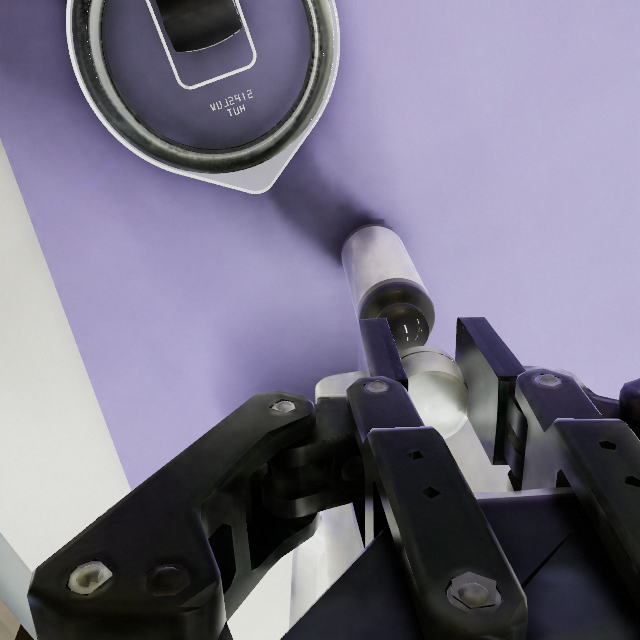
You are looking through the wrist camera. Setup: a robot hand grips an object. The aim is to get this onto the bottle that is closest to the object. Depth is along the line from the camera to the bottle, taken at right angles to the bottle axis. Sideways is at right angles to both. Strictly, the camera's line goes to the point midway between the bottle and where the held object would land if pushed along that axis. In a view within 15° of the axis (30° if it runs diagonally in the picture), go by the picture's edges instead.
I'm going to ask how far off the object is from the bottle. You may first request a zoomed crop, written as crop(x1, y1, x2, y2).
crop(320, 290, 490, 460)
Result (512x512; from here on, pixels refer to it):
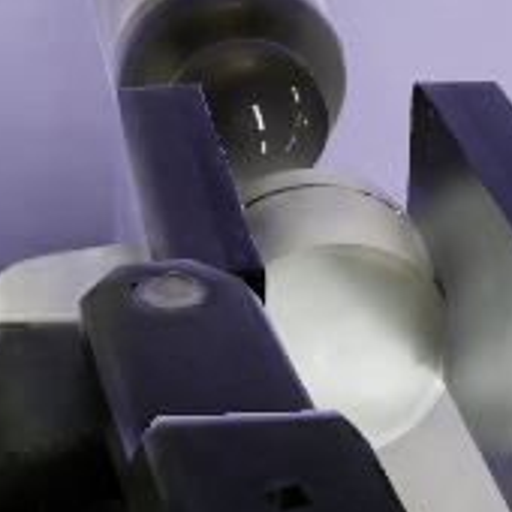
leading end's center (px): (301, 277)
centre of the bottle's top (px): (248, 132)
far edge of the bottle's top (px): (272, 197)
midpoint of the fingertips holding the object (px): (300, 190)
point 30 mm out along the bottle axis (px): (309, 297)
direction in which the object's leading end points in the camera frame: [-0.04, -0.40, 0.92]
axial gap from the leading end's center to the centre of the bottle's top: 0.0242 m
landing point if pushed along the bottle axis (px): (253, 146)
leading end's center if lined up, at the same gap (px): (295, 261)
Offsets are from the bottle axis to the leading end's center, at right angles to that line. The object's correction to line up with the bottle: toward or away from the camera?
Toward
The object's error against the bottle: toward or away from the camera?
Away
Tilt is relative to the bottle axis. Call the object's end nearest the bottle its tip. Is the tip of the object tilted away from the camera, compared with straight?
Yes
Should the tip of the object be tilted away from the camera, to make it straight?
No
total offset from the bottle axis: 0.0017 m
